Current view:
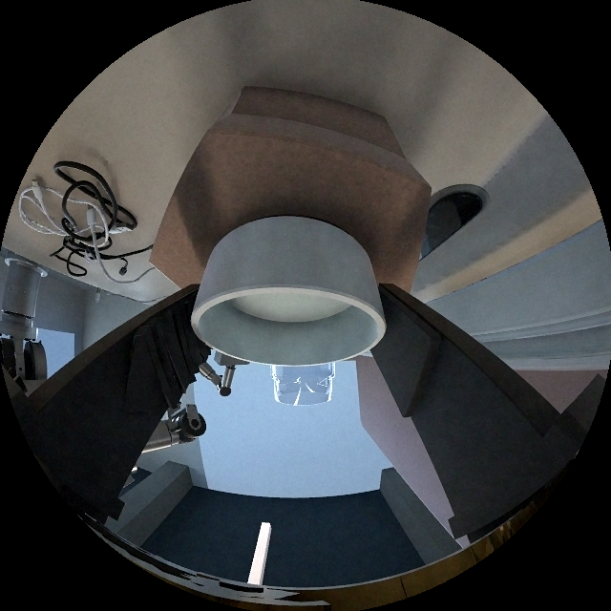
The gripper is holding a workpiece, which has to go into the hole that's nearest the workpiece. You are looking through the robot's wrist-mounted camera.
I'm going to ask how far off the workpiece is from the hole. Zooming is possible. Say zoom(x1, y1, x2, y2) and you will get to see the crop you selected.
zoom(130, 80, 450, 400)
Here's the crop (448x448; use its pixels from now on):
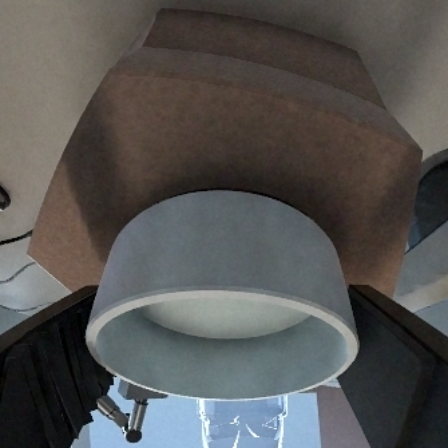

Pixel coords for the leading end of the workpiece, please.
[223, 281]

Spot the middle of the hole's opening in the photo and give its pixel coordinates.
[224, 275]

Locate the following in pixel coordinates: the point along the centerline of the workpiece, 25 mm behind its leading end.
[220, 359]

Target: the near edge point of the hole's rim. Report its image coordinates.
[226, 187]

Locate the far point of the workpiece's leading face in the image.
[222, 333]

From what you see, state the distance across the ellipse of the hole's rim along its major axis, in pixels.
214 px

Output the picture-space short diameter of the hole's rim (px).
137 px

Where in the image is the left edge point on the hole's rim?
[121, 275]

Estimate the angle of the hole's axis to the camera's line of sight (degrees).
53 degrees

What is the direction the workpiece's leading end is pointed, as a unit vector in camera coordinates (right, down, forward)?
[-0.01, -0.86, 0.51]

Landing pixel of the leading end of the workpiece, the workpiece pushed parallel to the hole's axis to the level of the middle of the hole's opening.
[224, 261]

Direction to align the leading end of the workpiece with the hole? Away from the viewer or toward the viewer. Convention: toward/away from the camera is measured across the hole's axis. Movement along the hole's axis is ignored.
Away

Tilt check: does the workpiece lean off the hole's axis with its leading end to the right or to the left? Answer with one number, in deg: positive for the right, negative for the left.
1

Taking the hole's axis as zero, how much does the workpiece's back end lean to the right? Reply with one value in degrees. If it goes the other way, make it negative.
-1

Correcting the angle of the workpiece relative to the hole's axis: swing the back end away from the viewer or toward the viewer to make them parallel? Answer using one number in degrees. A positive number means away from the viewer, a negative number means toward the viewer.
1

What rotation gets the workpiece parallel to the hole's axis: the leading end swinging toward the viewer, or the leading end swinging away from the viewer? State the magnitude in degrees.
Toward, 1 degree
